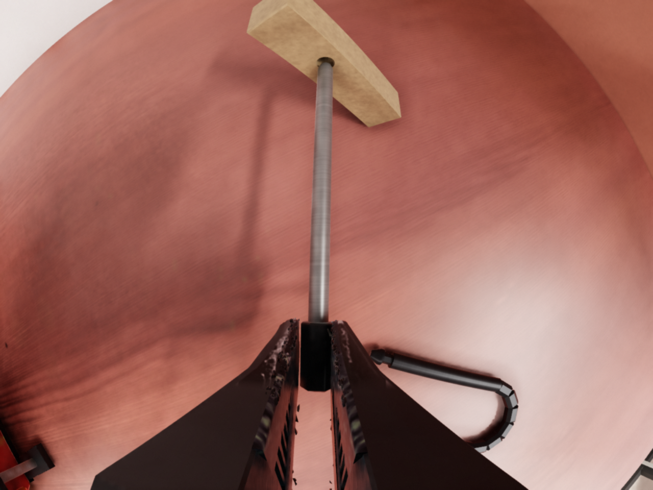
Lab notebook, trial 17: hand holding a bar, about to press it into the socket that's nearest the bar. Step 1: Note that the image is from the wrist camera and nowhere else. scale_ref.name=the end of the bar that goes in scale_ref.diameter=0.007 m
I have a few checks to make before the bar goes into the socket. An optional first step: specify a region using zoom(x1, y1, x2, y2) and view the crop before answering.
zoom(280, 20, 380, 120)
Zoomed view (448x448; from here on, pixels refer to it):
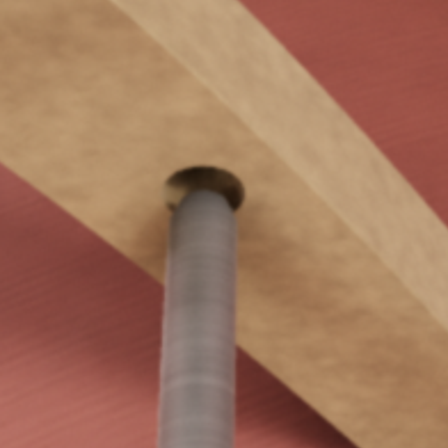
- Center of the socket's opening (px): [203, 193]
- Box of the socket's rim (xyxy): [161, 165, 244, 220]
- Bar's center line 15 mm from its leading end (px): [200, 310]
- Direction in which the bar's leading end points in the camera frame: [0.02, -0.98, 0.18]
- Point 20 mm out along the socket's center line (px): [202, 340]
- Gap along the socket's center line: 0.1 mm
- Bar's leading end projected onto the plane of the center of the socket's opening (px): [203, 204]
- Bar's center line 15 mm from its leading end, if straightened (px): [203, 312]
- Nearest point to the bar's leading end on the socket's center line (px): [203, 194]
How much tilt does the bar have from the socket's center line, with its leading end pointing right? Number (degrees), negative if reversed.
+1
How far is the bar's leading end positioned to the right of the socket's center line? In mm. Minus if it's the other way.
+0.1
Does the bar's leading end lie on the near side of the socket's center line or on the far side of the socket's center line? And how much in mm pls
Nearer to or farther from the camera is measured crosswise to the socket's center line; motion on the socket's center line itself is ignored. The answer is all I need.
1.7 mm to the far side
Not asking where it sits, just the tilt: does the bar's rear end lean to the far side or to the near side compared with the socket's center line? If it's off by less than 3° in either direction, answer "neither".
neither
